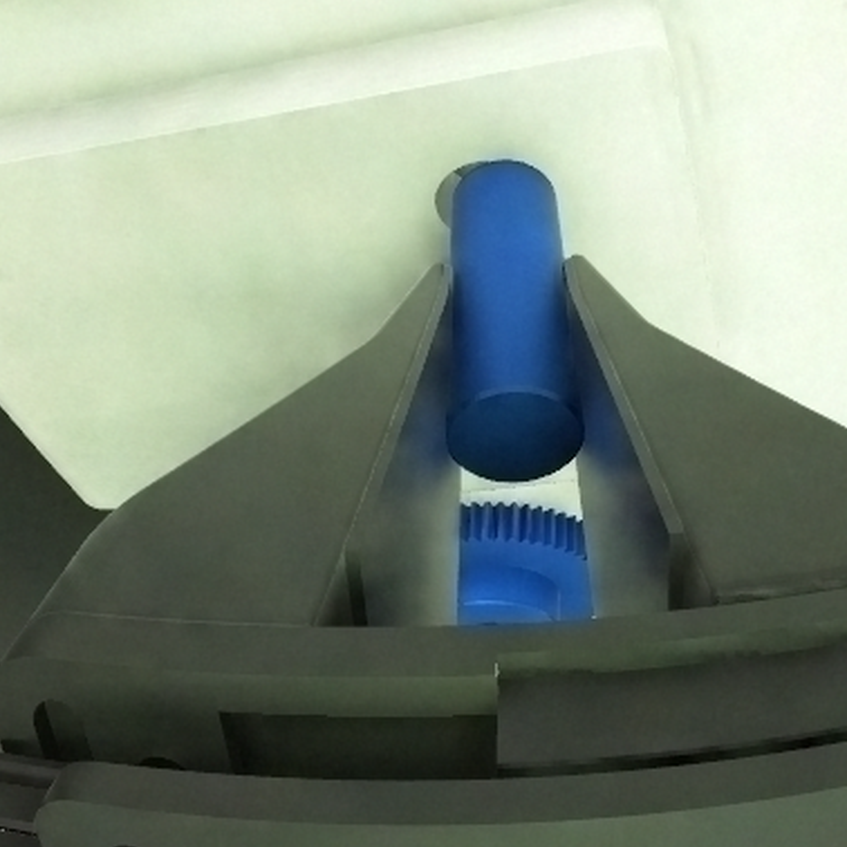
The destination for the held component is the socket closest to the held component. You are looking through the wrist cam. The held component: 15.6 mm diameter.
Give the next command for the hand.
Tilt the held component's back end 2° left and 10° away from the camera, pivoting on its leading end. Move the held component 2 mm left and 4 mm away from the camera. Then push it straight in.
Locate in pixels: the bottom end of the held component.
(504, 203)
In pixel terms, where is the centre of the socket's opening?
(491, 204)
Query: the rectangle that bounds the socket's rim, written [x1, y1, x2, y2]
[435, 162, 547, 243]
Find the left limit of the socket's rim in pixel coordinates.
(434, 202)
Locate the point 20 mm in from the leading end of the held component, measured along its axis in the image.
(508, 283)
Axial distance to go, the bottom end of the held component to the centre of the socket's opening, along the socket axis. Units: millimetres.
4 mm
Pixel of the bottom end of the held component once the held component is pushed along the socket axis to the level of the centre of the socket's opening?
(504, 184)
